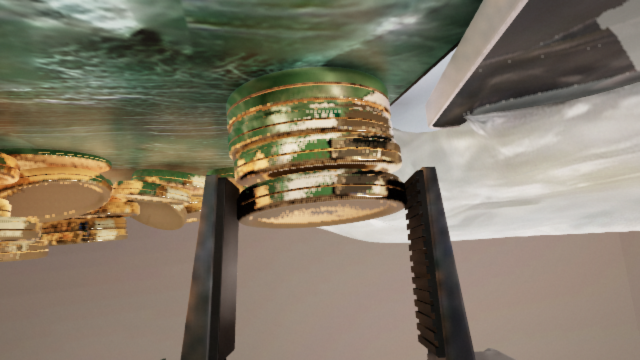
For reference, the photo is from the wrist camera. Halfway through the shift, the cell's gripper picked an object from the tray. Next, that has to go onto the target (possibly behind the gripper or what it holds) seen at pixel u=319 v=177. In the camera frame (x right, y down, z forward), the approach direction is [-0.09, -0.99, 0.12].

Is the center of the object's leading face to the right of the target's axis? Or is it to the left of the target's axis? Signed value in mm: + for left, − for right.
0.1
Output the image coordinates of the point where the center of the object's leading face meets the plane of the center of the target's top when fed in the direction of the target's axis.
(319, 177)
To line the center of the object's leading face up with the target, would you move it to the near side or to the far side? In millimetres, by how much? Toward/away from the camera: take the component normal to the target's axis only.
Hard to tell from this view: somewhere between 10.0 mm to the near side and 5.0 mm to the far side. I'd look again from closer, or from another side.
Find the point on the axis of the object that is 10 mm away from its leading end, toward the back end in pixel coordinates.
(322, 214)
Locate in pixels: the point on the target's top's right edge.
(400, 170)
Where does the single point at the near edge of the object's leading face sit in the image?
(318, 169)
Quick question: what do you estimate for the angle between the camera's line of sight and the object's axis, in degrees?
77.2°
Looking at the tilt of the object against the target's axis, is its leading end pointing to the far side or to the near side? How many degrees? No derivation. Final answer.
Far side, 8.2°
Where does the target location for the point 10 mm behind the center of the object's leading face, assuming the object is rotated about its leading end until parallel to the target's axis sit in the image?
(322, 215)
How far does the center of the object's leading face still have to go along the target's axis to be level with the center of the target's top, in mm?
6.8 mm
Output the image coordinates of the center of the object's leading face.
(320, 192)
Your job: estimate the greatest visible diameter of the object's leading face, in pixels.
162 px
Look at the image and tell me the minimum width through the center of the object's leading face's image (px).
37 px
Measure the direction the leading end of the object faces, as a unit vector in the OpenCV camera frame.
[-0.09, -0.96, 0.26]
